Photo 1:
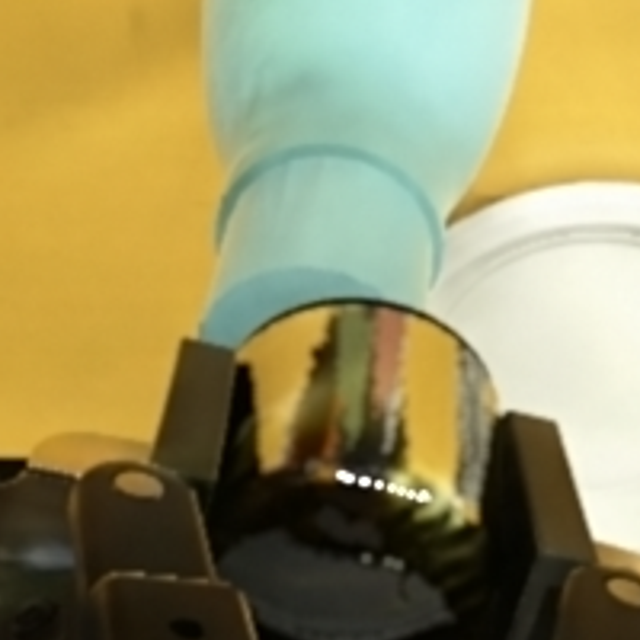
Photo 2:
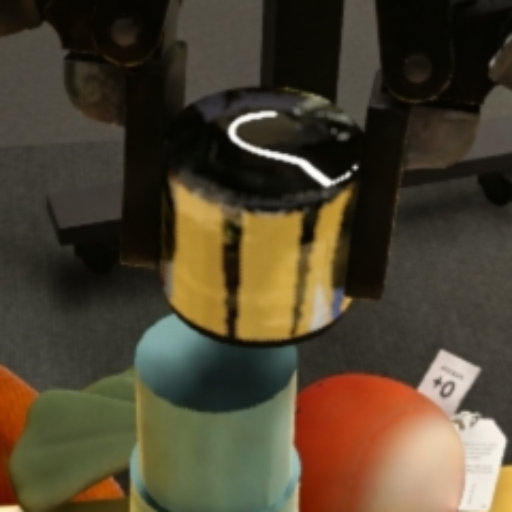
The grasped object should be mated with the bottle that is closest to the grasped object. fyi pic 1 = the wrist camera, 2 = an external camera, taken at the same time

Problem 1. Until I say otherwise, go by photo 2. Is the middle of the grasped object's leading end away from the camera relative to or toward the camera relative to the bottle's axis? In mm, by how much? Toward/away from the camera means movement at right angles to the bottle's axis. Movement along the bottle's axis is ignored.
away, 4.6 mm
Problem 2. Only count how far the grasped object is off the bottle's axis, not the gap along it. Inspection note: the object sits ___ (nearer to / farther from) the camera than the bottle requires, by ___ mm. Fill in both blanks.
Farther from, 4.6 mm
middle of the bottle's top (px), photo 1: (308, 364)
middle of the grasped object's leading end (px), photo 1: (359, 409)
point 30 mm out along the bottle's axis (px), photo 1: (286, 508)
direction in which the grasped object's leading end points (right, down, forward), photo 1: [0.05, -0.66, 0.75]
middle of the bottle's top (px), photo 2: (216, 356)
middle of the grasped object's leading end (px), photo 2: (257, 286)
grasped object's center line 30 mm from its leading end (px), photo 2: (263, 156)
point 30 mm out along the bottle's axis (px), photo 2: (218, 234)
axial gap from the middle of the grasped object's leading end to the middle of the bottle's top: 14.2 mm
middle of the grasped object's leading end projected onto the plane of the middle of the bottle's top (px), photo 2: (255, 342)
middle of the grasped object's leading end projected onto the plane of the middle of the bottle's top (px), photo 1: (366, 345)
